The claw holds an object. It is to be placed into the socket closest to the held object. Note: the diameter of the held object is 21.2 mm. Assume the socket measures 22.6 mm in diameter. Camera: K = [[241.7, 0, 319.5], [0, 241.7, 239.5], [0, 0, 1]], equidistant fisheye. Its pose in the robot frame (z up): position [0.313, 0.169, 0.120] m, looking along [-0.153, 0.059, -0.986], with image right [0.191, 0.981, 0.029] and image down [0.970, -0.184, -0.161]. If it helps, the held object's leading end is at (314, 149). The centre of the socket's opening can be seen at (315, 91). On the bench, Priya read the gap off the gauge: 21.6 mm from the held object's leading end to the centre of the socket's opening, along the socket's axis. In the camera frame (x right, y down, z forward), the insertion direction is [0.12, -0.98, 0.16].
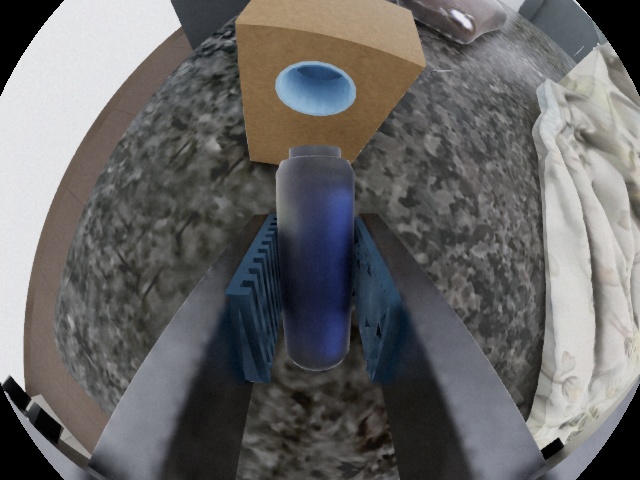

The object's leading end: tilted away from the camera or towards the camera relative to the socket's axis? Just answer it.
Towards
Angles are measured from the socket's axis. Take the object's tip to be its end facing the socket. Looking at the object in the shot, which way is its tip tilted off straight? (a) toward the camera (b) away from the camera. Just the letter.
a
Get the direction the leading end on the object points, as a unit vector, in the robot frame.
[-0.92, 0.16, 0.37]
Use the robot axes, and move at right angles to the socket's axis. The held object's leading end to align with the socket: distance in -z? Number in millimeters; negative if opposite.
-0.6
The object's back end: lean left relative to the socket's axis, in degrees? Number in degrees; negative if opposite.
-9
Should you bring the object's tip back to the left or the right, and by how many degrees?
The right, 9°
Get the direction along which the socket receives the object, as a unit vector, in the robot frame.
[-0.95, 0.30, 0.00]
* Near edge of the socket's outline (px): (319, 64)
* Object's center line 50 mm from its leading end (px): (316, 317)
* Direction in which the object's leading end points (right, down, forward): [-0.01, -0.98, -0.21]
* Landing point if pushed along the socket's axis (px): (323, 93)
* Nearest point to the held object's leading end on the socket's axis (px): (305, 147)
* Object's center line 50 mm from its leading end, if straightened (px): (290, 341)
